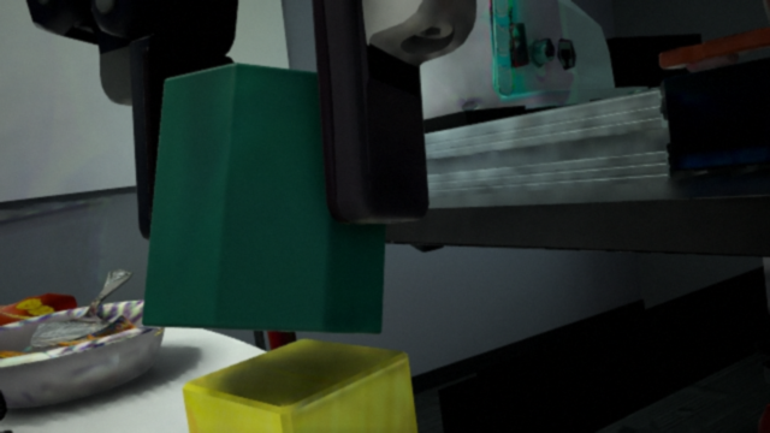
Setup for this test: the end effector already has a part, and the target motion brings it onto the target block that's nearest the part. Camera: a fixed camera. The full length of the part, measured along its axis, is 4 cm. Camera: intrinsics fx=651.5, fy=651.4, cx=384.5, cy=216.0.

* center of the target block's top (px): (295, 367)
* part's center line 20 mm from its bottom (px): (271, 214)
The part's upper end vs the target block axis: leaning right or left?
right
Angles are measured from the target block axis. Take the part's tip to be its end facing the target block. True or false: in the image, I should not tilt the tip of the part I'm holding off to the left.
True
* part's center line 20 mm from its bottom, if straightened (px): (246, 214)
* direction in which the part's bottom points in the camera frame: [-0.03, 0.98, -0.18]
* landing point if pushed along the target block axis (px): (271, 380)
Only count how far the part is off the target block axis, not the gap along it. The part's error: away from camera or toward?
Toward the camera.
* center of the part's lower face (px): (264, 330)
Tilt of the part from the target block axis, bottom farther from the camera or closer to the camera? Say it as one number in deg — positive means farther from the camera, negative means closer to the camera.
-12.8
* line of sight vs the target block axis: 73.8°
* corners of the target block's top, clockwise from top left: (176, 384), (303, 336), (413, 350), (283, 411)
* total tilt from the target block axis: 17.5°
